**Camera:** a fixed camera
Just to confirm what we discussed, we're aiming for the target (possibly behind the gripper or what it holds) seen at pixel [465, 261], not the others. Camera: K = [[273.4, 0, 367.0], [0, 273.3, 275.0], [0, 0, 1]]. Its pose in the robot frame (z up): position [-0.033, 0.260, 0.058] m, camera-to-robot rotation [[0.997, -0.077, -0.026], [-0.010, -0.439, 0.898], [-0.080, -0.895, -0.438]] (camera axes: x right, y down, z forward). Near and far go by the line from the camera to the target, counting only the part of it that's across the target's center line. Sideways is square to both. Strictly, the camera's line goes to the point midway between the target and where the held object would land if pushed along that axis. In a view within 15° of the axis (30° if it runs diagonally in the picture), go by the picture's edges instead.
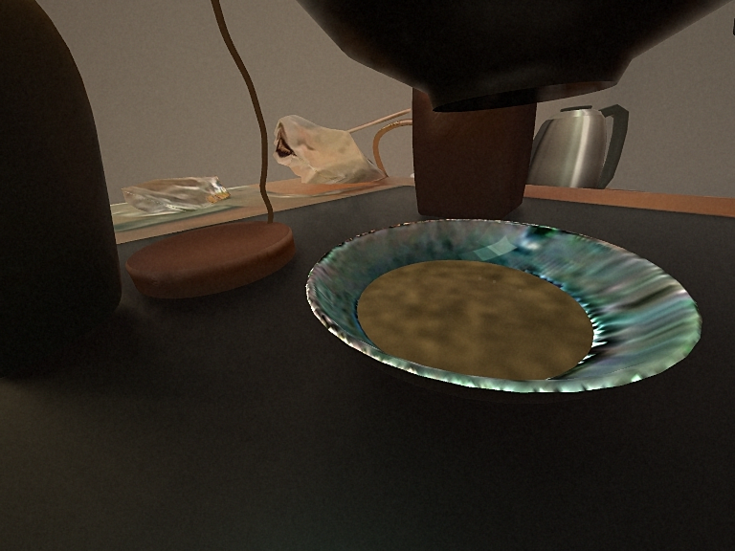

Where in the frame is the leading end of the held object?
(513, 100)
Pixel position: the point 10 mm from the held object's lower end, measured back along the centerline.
(521, 30)
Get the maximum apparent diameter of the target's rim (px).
372
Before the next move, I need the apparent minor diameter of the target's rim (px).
151
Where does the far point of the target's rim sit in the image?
(473, 220)
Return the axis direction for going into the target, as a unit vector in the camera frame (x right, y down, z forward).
[0.08, 0.90, 0.44]
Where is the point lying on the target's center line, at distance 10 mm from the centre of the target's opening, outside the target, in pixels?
(468, 225)
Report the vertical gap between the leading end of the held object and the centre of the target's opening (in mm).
35.6
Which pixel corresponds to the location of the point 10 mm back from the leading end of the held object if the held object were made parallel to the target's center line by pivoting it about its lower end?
(522, 29)
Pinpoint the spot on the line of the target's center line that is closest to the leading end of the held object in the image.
(477, 107)
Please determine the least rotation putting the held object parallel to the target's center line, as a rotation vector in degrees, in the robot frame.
[1, 0, 0]
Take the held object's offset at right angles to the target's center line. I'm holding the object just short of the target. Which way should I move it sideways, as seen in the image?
Left.
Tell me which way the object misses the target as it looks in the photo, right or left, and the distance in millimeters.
Right, 6.4 millimeters
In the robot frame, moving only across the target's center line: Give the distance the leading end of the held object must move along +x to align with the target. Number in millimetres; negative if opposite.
-3.1
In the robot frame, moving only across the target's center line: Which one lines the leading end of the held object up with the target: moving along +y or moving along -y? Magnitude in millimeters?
9.0 mm +y
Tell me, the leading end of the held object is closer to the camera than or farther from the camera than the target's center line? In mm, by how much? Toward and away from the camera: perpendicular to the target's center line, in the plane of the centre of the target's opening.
7.1 mm closer
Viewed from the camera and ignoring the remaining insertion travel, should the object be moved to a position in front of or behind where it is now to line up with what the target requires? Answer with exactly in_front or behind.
behind
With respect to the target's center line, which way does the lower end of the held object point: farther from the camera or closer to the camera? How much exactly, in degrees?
0.7 degrees closer
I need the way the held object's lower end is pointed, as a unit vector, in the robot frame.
[0.01, -0.02, -1.00]
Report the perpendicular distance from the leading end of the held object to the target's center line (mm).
9.5
